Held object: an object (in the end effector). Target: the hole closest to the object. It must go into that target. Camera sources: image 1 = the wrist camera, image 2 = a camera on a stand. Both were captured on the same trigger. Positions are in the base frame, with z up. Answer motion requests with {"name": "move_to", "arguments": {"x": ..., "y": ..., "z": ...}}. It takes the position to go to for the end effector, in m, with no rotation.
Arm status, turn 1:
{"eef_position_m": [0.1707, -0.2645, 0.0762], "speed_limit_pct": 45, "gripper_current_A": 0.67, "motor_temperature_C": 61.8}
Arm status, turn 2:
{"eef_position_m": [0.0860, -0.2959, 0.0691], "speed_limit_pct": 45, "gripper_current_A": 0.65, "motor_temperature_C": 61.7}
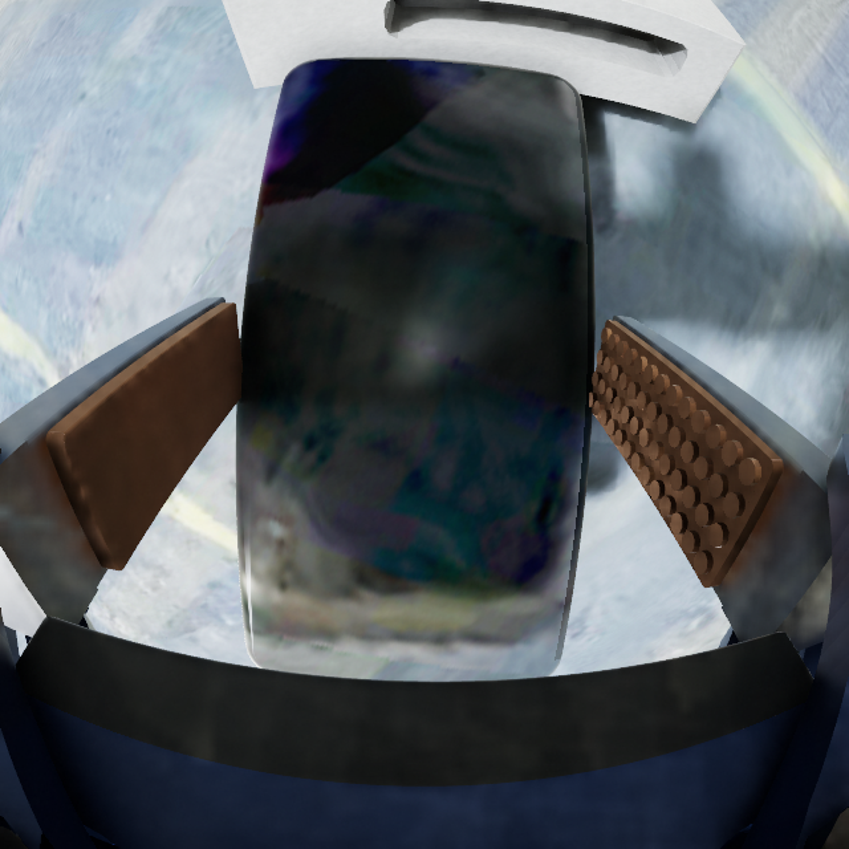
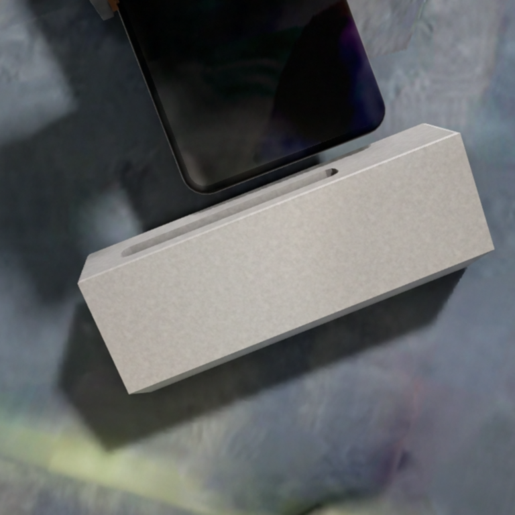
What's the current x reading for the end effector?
0.0860 m
